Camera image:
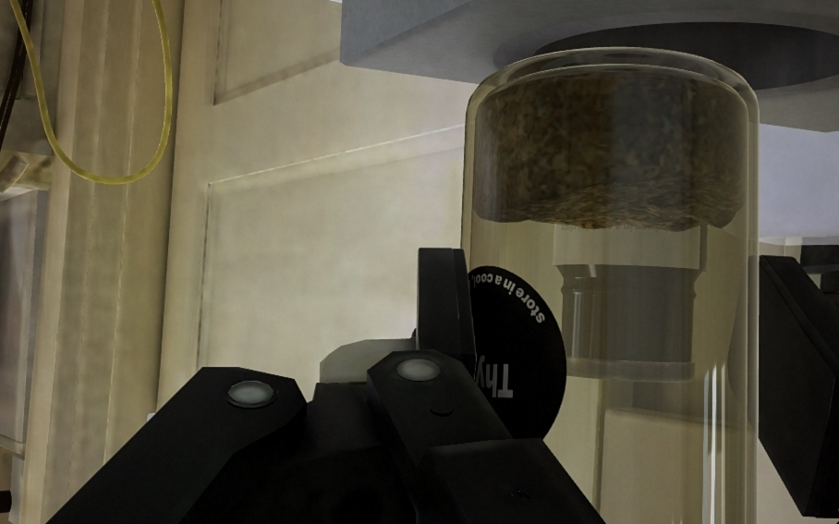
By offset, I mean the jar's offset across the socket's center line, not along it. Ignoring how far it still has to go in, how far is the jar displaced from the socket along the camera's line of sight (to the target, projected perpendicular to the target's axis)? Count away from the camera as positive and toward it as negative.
+2.2 mm

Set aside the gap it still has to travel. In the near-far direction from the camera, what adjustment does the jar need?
Move it nearer the camera.

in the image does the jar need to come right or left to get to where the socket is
right

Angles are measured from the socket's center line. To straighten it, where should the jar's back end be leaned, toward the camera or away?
It should be leaned away from the camera.

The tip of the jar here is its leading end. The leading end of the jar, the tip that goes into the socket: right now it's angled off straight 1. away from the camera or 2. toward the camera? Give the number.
1
